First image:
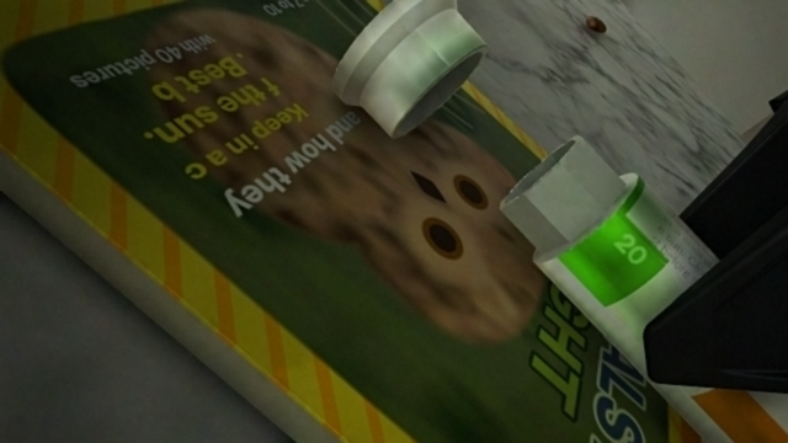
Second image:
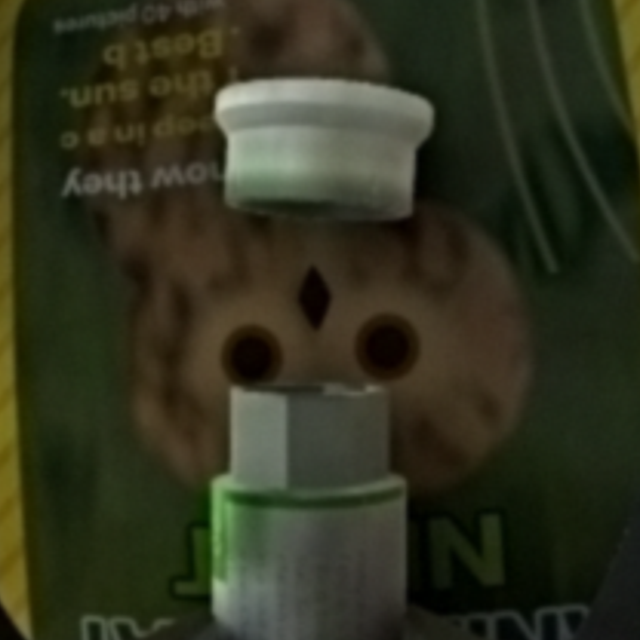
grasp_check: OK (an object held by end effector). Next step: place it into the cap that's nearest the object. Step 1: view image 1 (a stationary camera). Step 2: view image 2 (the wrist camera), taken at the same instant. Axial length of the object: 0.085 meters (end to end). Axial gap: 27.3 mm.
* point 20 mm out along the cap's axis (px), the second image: [308, 339]
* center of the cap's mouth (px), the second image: [317, 210]
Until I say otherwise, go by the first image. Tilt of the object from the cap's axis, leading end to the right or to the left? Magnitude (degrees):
1° left
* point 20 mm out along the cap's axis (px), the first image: [500, 160]
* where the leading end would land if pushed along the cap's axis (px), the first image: [454, 80]
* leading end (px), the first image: [538, 171]
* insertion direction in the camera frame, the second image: [0.07, -0.97, 0.24]
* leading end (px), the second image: [308, 388]
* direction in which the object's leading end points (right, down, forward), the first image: [-0.69, -0.72, -0.01]
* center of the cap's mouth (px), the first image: [439, 94]
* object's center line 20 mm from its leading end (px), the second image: [308, 519]
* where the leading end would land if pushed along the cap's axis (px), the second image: [321, 207]
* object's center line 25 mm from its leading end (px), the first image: [617, 254]
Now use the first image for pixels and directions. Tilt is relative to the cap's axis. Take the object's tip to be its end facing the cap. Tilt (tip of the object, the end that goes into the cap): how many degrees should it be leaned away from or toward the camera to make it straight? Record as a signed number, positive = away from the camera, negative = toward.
4°
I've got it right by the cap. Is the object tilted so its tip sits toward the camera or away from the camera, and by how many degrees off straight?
Tip toward the camera, 4°
